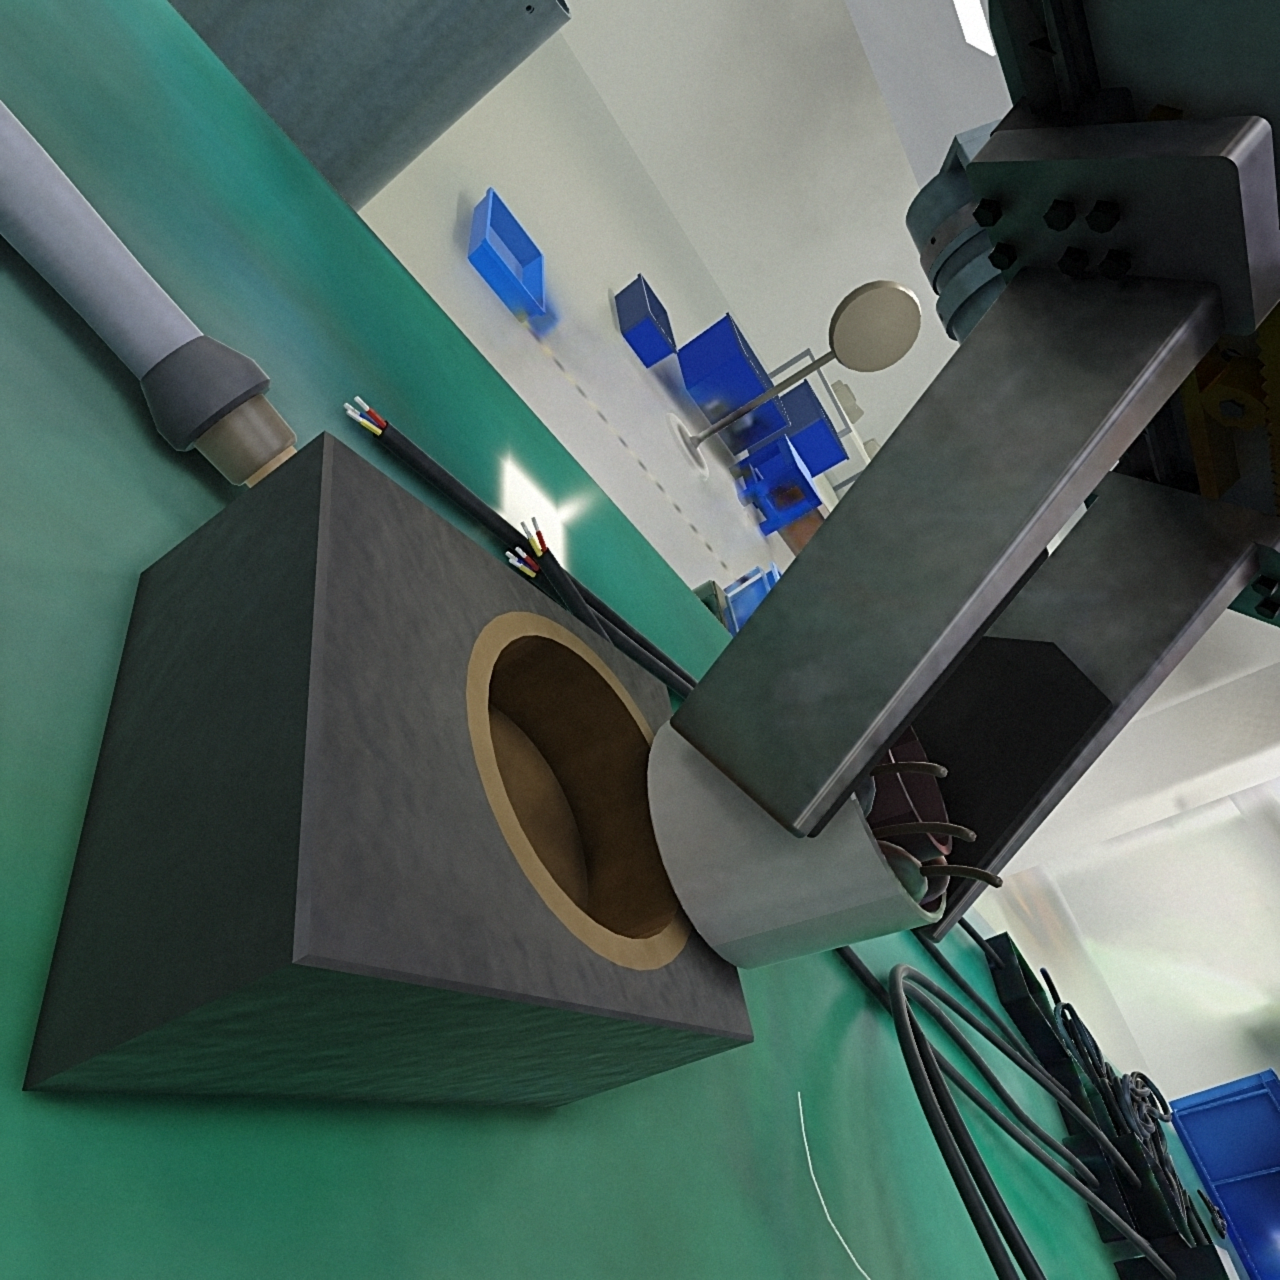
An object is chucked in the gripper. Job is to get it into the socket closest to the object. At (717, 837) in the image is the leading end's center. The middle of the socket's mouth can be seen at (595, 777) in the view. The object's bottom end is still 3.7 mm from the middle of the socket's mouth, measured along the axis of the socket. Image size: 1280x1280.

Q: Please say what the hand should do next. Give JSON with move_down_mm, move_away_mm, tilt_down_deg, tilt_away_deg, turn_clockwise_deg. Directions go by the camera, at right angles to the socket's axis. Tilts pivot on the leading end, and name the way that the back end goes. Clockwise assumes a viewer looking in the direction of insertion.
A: {"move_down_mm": -17.1, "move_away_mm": -26.8, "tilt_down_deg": -4, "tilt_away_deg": 4, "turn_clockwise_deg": 0}
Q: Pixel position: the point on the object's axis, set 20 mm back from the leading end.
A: (819, 802)
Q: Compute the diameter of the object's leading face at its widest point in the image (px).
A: 263
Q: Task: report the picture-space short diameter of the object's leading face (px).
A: 107
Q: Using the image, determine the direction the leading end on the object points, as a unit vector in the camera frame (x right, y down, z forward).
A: [-0.82, 0.39, 0.42]
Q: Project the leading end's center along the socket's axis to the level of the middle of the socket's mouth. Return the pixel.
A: (699, 845)
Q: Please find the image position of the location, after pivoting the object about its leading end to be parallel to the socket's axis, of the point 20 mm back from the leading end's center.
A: (817, 793)
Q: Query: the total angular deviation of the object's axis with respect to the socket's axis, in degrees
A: 6
